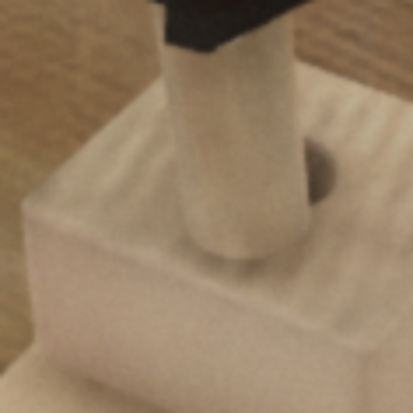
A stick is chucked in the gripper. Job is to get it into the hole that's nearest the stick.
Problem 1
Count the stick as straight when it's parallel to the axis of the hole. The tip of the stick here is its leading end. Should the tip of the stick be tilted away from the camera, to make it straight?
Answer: Yes

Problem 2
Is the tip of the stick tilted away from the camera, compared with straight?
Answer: No

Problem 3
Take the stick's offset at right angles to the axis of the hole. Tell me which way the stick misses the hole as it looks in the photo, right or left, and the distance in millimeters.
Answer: Left, 2.0 millimeters

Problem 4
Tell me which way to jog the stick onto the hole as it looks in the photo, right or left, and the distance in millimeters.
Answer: Right, 2.0 millimeters

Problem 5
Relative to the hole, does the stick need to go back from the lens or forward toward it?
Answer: Back from the lens, 8.6 mm.

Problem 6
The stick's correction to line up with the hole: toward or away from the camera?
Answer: Away

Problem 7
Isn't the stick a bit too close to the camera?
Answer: Yes

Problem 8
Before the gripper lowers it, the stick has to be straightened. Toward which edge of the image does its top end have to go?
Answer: Right

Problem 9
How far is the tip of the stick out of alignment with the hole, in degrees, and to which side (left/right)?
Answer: 7 degrees, right

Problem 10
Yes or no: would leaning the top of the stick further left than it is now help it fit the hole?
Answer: no
